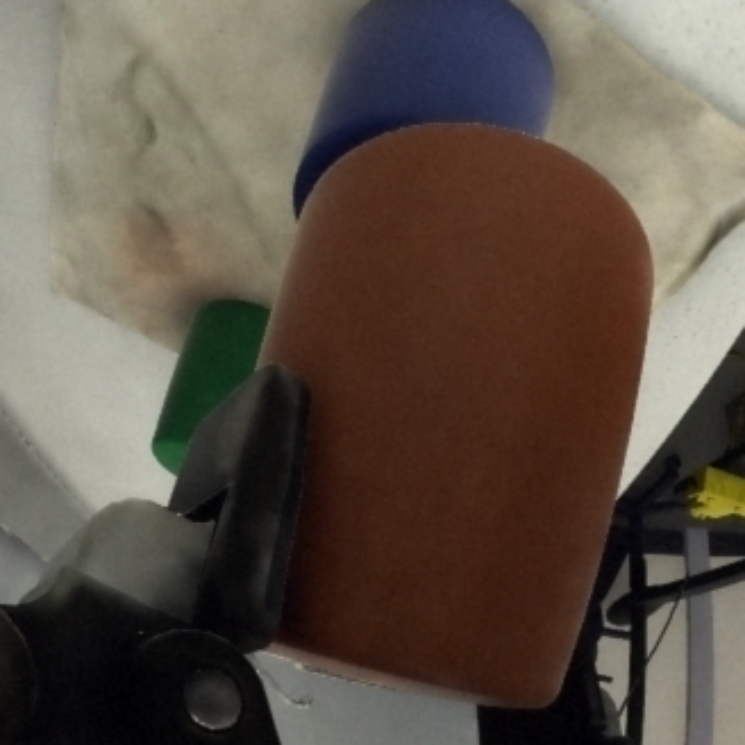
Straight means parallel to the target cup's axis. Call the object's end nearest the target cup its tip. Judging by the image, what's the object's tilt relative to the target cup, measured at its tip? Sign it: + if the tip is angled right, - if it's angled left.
3.0°
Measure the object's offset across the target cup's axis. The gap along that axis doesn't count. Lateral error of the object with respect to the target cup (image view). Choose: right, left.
Right
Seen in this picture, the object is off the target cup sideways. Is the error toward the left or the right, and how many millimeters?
Toward the right, 18.3 mm
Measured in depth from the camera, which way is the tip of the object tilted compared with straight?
Toward the camera
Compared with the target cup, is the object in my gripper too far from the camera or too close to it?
It's too far from the camera.
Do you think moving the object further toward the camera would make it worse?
No
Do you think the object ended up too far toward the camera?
No
